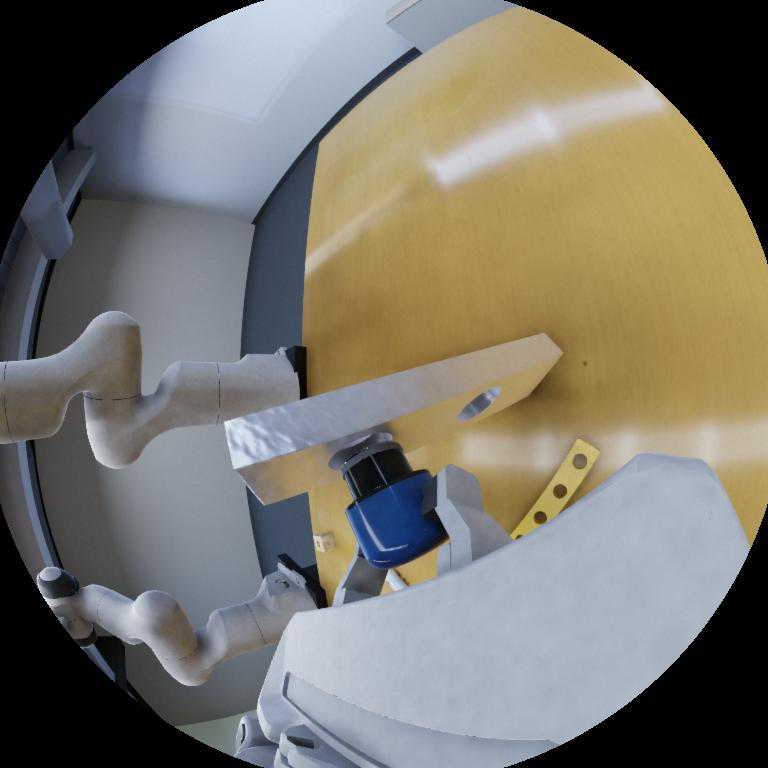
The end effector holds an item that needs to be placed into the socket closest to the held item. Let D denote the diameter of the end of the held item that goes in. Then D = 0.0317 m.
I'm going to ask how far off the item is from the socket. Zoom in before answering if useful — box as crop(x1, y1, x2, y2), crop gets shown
crop(290, 410, 470, 590)
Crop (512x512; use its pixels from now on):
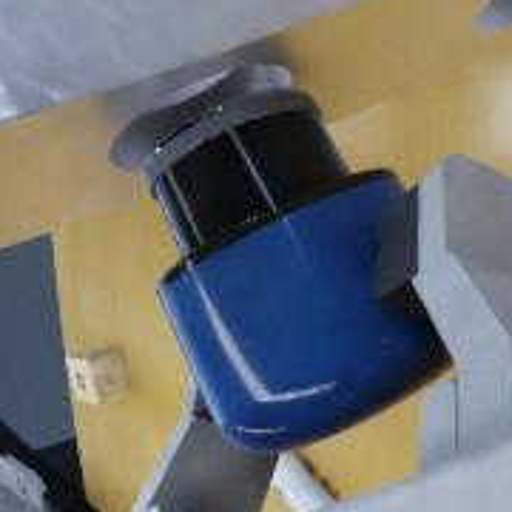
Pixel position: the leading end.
[226, 134]
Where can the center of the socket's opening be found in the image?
[202, 121]
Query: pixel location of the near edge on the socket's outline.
[183, 87]
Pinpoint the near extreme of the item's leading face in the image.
[212, 105]
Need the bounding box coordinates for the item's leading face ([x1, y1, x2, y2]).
[145, 85, 304, 177]
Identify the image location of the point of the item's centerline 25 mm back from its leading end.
[293, 265]
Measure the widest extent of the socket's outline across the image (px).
199 px
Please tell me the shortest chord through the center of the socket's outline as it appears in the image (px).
68 px
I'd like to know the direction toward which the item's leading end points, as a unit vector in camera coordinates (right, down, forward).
[-0.44, -0.73, 0.52]
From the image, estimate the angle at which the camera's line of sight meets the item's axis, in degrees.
71°
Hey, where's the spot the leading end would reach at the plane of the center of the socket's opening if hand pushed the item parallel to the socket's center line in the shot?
[221, 123]
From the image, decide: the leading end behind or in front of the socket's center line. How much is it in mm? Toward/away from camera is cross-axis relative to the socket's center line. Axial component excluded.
Behind, 4.8 mm
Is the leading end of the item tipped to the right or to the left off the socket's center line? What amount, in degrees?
Right, 1°
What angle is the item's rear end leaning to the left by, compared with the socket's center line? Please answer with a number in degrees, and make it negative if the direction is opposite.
1
